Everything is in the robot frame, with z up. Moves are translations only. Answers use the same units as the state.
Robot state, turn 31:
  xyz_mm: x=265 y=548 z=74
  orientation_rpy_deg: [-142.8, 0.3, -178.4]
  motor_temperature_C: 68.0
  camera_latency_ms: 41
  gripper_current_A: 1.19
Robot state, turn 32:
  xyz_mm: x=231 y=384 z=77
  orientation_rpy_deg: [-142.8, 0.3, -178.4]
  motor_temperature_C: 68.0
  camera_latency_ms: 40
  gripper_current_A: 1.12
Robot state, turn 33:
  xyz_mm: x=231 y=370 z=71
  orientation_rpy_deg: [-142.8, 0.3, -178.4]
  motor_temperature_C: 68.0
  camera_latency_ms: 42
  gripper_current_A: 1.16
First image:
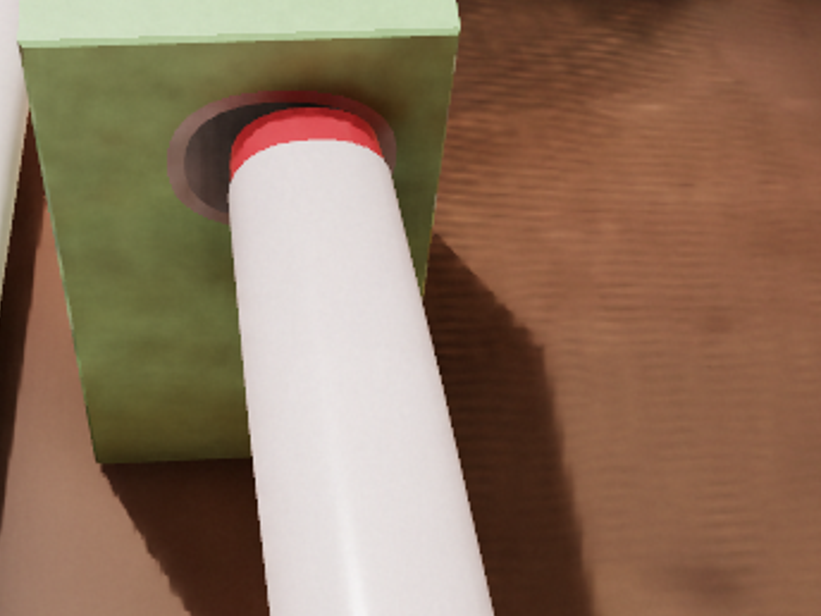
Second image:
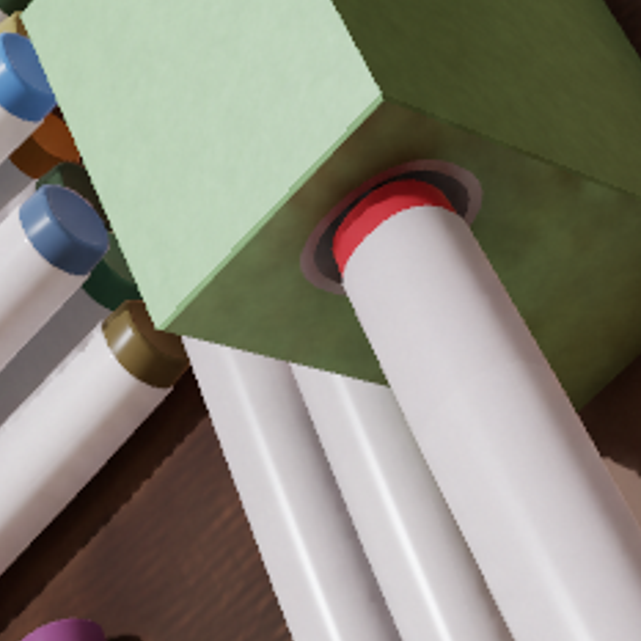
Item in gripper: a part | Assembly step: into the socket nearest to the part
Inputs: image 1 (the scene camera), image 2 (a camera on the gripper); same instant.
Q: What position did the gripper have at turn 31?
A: x=265 y=548 z=74

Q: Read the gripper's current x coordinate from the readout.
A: 231
